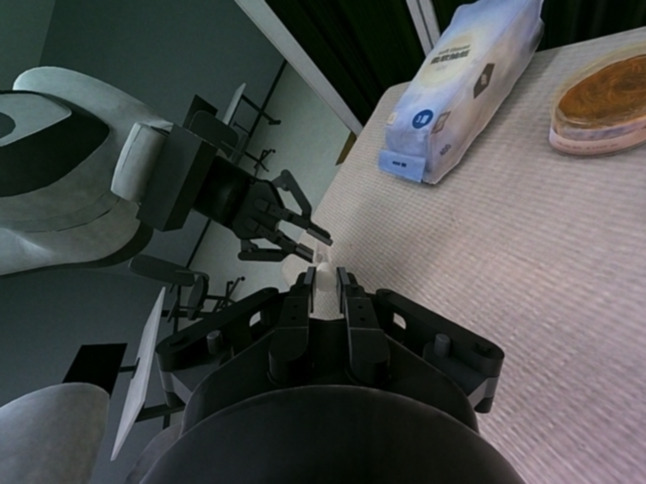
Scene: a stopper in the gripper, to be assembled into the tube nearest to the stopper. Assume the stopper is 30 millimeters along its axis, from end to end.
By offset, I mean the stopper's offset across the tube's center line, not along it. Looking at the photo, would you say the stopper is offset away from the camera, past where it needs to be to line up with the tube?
Yes
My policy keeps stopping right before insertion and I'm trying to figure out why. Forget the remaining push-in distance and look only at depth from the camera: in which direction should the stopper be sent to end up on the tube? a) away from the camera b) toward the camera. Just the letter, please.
b
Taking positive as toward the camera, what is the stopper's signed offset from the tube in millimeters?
-4.5 mm
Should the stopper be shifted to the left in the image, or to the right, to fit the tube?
It should be shifted to the left.
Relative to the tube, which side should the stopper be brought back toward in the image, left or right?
Left
